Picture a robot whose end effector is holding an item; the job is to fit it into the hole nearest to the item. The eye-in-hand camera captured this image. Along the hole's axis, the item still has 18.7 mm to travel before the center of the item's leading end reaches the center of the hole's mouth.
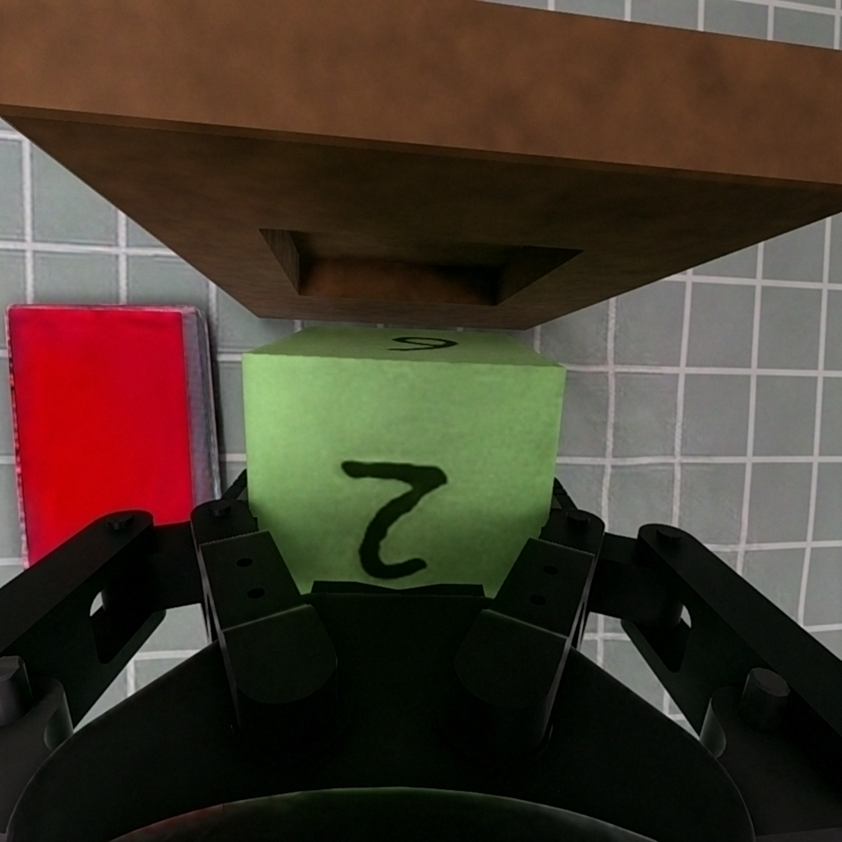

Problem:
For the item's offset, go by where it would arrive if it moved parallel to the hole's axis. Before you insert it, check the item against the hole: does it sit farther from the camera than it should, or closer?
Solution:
Closer

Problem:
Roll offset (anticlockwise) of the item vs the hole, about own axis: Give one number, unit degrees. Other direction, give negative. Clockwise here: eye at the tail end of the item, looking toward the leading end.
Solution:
+6

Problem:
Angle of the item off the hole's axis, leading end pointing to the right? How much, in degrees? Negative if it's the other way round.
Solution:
+1

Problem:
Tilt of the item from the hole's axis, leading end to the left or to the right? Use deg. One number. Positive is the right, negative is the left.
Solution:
+1

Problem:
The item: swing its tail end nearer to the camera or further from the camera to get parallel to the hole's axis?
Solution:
nearer

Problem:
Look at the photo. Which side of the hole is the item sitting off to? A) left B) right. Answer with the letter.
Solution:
A

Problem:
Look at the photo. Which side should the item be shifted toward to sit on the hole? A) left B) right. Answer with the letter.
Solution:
B

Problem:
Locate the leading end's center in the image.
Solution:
(406, 340)

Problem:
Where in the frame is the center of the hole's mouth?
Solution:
(410, 277)

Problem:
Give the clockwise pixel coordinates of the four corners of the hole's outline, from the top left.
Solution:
(257, 226), (585, 249), (496, 305), (297, 295)

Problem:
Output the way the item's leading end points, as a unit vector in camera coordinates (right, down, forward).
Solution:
[0.04, -0.96, -0.27]

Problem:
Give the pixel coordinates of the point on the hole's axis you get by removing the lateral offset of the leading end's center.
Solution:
(408, 342)

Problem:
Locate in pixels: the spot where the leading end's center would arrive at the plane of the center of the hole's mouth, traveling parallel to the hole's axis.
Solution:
(408, 274)
